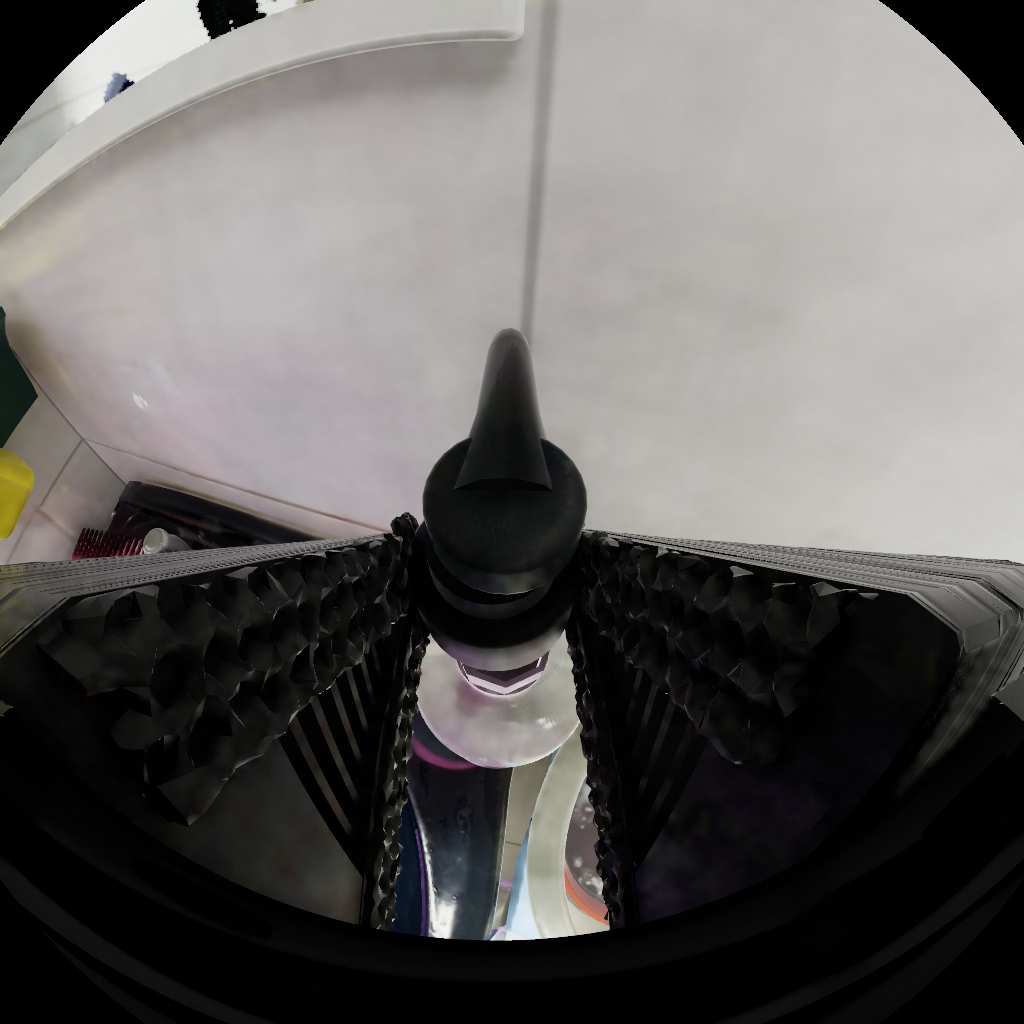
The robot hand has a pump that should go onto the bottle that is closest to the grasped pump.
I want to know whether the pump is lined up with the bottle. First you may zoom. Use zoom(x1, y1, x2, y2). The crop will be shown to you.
zoom(300, 400, 620, 720)
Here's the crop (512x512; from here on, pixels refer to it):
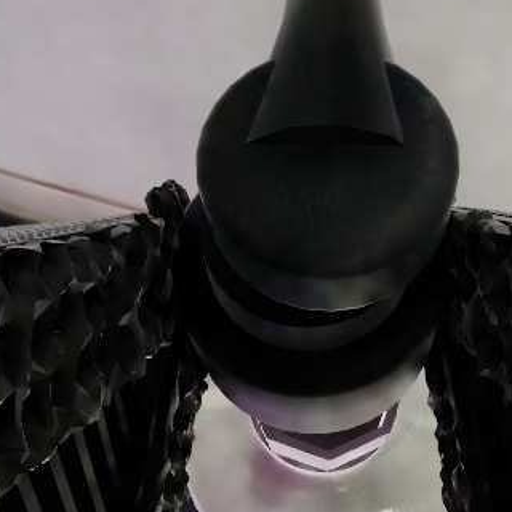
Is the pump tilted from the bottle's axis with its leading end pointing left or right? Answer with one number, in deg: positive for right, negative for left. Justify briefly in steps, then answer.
Leading end at [313, 313]
30 mm back along its center line: [308, 196]
If it were straight, that would be at [315, 197]
The difference has a component of 6.7 px left
At about 11.43 px/mm, that's 6.7 / 11.43 = 0.6 mm
Its upper end leans asin(0.6 / 30) = 1° that way, so its leading end points right
Final answer: 1
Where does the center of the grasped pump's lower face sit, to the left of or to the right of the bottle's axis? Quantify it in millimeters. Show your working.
Leading end at [313, 313], bottle at [324, 377]
Gap along the axis ≈ 19.9 mm
Pushed straight on, it lands at [312, 356]
Its miss has a component of 12.7 px left
Scale that way ≈ 6.6 px/mm
Offset = 12.7 / 6.6 = 1.9 mm
Final answer: Left, 1.9 mm
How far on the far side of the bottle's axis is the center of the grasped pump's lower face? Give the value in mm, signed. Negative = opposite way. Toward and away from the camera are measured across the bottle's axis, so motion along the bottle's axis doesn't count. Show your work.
Leading end at [313, 313], bottle at [324, 377]
Gap along the axis ≈ 19.9 mm
Pushed straight on, it lands at [312, 356]
Its miss has a component of 20.0 px to the far side
Scale that way ≈ 6.29 px/mm
Offset = 20.0 / 6.29 = 3.2 mm
Final answer: 3.2
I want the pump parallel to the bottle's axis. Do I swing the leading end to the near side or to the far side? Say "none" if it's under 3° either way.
none
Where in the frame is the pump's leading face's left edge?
[192, 307]
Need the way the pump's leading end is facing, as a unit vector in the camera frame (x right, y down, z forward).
[-0.02, 0.51, 0.86]
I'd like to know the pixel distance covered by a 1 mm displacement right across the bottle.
6.6
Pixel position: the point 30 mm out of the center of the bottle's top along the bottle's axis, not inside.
[329, 310]
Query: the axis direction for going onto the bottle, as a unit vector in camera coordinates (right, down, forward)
[-0.04, 0.51, 0.86]
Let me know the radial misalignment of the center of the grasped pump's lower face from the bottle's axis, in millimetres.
3.7 mm
